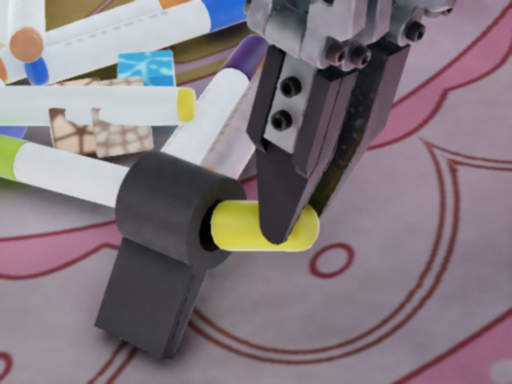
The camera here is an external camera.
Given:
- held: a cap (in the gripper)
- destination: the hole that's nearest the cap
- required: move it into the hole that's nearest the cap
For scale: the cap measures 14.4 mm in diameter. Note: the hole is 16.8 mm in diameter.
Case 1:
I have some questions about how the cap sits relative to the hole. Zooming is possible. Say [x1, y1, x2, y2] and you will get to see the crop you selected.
[110, 110, 330, 330]
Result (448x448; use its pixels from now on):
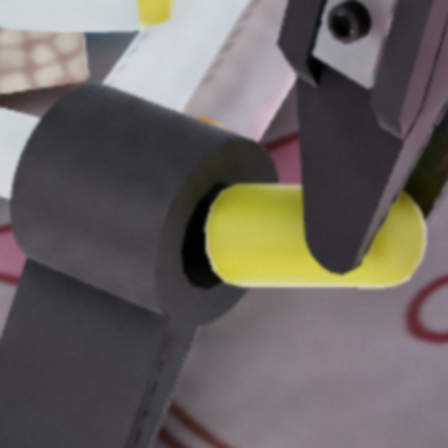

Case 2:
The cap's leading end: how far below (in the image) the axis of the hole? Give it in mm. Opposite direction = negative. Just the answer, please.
-0.7

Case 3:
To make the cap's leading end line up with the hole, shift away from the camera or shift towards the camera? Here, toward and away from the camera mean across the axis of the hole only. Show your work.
Leading end at (237, 235), hole at (219, 233)
Gap along the axis ≈ 5.9 mm
Pushed straight in, it lands at (205, 222)
Its miss has a component of 17.3 px towards the camera
Scale that way ≈ 3.95 px/mm
Offset = 17.3 / 3.95 = 4.4 mm
Answer: away

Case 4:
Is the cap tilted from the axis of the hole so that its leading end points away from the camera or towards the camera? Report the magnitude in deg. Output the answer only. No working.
8° away

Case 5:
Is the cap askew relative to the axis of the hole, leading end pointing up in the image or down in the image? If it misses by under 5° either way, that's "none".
down

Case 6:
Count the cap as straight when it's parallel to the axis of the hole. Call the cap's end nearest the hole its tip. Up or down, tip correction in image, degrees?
Up 16°

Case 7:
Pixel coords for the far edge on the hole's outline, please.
(249, 245)

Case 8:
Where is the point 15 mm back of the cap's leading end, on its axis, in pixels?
(321, 236)

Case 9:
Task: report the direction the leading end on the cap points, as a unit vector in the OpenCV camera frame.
[-0.79, 0.01, 0.62]

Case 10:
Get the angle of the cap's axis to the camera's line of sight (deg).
51

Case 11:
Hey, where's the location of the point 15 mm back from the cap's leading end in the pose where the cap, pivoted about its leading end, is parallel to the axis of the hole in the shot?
(321, 269)

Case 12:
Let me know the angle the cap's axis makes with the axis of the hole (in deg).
18
